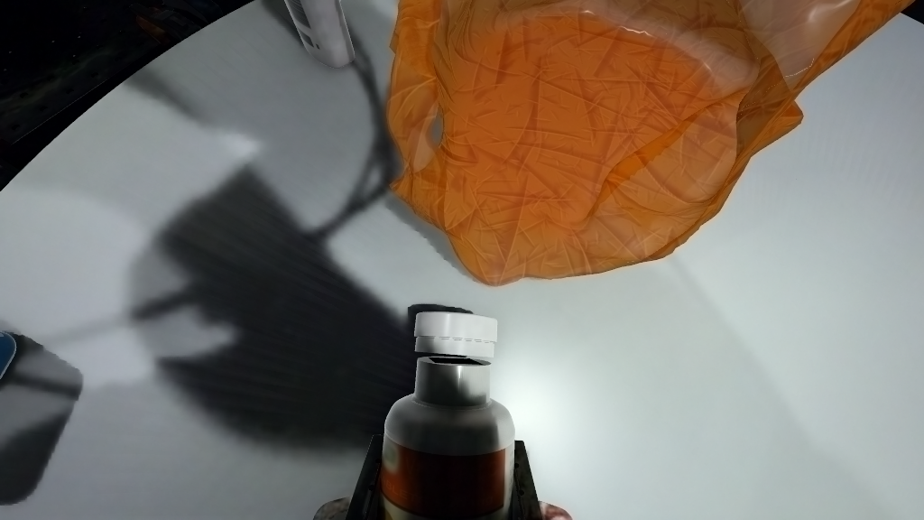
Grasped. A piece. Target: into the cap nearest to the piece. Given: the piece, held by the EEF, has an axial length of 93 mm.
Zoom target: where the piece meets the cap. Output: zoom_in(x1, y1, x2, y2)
zoom_in(350, 270, 600, 520)
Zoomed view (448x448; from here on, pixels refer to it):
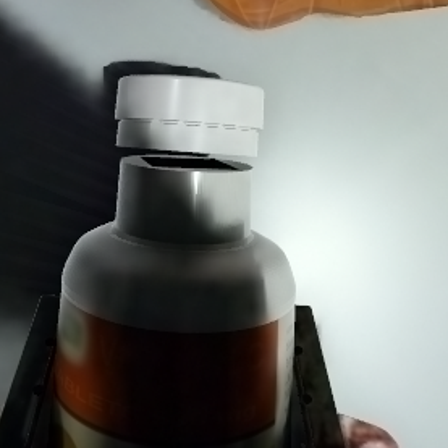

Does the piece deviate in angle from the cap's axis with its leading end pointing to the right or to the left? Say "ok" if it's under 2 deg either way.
ok

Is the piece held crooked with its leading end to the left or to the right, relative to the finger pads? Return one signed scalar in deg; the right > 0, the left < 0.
1

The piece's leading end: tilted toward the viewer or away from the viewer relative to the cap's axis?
toward

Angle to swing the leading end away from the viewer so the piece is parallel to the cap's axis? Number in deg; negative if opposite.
5
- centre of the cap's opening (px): (186, 150)
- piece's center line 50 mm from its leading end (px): (172, 388)
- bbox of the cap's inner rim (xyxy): [119, 145, 254, 156]
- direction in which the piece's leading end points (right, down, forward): [0.06, -0.98, 0.20]
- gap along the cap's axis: 2.7 mm
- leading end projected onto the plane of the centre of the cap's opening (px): (187, 151)
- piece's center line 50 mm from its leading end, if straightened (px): (169, 397)
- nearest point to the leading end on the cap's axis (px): (185, 161)
